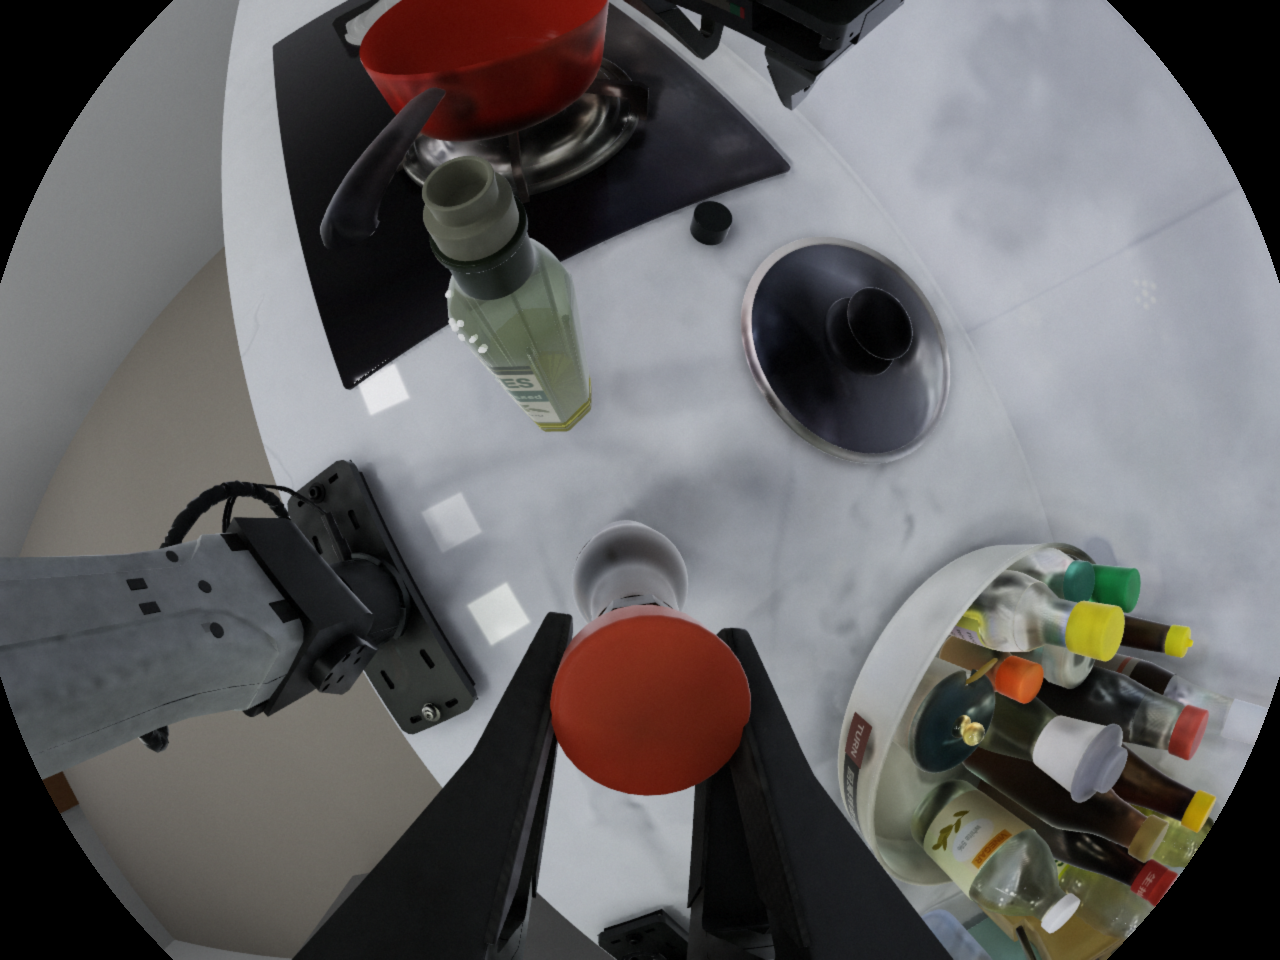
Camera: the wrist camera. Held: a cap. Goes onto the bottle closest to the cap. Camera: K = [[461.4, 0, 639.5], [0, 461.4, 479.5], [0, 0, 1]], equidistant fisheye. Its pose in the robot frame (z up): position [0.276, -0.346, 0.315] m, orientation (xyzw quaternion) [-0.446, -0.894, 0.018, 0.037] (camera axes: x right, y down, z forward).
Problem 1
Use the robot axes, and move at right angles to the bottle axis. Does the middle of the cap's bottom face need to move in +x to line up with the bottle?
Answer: yes
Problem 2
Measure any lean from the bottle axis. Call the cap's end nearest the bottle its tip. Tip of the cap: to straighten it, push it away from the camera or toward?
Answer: Toward
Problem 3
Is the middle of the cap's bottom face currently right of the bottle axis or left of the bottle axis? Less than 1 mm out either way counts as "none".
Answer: none
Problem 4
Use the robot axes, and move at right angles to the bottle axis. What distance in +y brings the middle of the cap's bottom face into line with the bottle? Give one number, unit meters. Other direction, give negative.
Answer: 0.002
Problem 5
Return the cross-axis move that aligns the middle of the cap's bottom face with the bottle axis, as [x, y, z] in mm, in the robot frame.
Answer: [1.5, 2.2, 0.0]
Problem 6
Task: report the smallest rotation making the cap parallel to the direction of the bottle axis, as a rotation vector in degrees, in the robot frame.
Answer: [0, 4, 0]
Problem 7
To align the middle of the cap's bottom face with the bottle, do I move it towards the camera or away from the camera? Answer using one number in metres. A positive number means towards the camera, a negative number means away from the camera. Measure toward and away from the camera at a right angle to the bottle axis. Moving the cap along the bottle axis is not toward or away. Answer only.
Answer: -0.003
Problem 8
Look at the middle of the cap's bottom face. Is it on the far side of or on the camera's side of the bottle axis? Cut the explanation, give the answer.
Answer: camera's side
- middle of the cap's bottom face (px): (644, 686)
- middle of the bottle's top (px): (641, 653)
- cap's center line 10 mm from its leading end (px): (651, 706)
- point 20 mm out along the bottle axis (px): (646, 684)
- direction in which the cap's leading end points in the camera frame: [-0.09, 0.12, 0.99]
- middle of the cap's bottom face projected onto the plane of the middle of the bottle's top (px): (637, 643)
